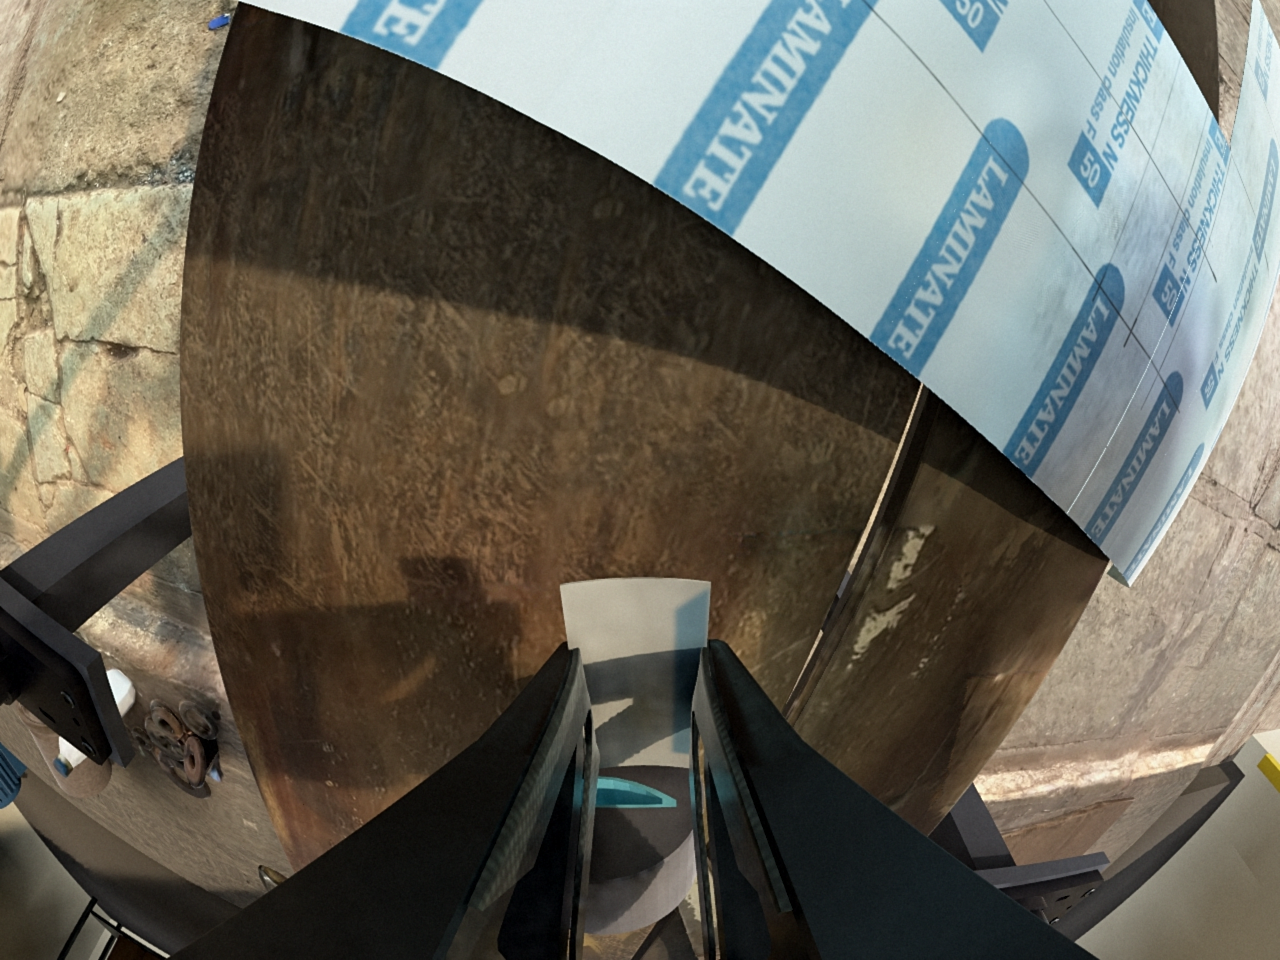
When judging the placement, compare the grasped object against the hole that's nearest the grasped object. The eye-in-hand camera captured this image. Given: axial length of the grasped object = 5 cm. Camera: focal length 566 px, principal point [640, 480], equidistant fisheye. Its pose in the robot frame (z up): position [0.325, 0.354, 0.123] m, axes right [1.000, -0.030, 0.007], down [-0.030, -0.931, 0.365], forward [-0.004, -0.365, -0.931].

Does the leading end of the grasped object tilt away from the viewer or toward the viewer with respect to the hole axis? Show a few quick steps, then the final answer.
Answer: If it were straight, the grasped object would be seen about 40° from end-on
It's seen about 33° from end-on
Its back end leans 40 - 33 = 7° toward the viewer, so its leading end points away from the viewer
So: away
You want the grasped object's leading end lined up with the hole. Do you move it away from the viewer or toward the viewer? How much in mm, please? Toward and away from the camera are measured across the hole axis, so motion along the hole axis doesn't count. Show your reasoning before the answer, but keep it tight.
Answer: Leading end at [642, 767], hole at [595, 791]
Gap along the axis ≈ 4.6 mm
Pushed straight in, it lands at [643, 780]
Its miss has a component of 7.3 px away from the viewer
Scale that way ≈ 3.58 px/mm
Offset = 7.3 / 3.58 = 2.0 mm
So: toward, 2.0 mm
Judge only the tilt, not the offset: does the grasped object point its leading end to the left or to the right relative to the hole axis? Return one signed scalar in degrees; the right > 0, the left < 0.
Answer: 0
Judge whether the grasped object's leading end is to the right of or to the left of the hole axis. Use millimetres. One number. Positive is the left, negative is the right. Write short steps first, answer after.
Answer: Leading end at [642, 767], hole at [595, 791]
Gap along the axis ≈ 4.6 mm
Pushed straight in, it lands at [643, 780]
Its miss has a component of 48.1 px to the right
Scale that way ≈ 4.75 px/mm
Offset = 48.1 / 4.75 = 10.1 mm
So: -10.1
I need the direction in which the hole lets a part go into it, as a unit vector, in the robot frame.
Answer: [0.00, -1.00, 0.00]
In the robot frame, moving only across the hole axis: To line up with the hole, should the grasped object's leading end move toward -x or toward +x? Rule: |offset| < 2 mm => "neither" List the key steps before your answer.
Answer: Move to the right ≈ -10.1 mm, along [1.00, 0.00, -0.09]
Move away from the viewer ≈ -2.1 mm, along [-0.09, 0.00, -1.00]
x: -10.1 × 1.0 + -2.1 × -0.09 = -9.9 mm
So: -x
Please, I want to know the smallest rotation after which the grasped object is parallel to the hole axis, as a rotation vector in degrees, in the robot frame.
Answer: [-6, 0, 0]
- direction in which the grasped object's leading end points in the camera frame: [0.02, 0.89, 0.46]
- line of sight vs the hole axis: 37°
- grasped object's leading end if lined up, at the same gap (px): [593, 778]
